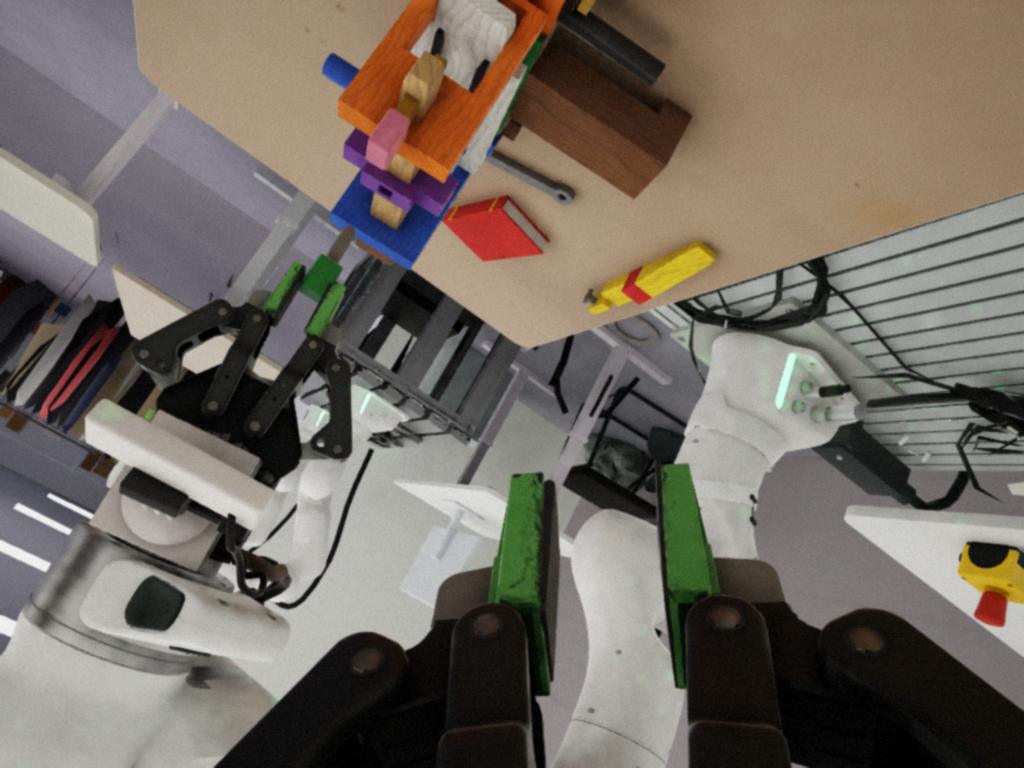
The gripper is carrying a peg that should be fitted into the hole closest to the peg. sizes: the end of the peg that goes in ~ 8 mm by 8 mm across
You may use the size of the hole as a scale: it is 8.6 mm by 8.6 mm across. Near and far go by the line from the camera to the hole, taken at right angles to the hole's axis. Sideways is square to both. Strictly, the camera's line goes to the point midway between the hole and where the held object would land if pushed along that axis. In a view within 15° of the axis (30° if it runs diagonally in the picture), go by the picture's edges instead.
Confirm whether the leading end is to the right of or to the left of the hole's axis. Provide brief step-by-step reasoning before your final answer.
Leading end at (351, 228), hole at (385, 191)
Gap along the axis ≈ 32.4 mm
Pushed straight in, it lands at (377, 189)
Its miss has a component of 7.9 px left
Scale that way ≈ 1.62 px/mm
Offset = 7.9 / 1.62 = 4.9 mm
Answer: Left
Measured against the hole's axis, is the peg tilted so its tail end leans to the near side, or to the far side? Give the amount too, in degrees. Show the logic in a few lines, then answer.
If it were straight, the peg would be seen about 68° from end-on
It's seen about 65° from end-on
Its tail end leans 68 - 65 = 3° to the near side, so its leading end points to the far side
Answer: 3° to the near side
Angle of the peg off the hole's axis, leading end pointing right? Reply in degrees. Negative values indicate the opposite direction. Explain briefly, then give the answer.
Leading end at (351, 228)
50 mm back along its center line: (312, 291)
If it were straight, that would be at (308, 291)
The difference has a component of 3.8 px right
At about 1.72 px/mm, that's 3.8 / 1.72 = 2.2 mm
Its tail end leans asin(2.2 / 50) = 3° that way, so its leading end points left
Answer: -3
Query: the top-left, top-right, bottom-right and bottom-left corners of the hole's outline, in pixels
(379, 184), (392, 192), (390, 199), (378, 191)
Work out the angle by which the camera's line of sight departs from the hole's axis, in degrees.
65
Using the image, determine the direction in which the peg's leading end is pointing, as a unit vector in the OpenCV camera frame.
[0.39, -0.85, 0.35]
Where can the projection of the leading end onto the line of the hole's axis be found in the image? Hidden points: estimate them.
(359, 230)
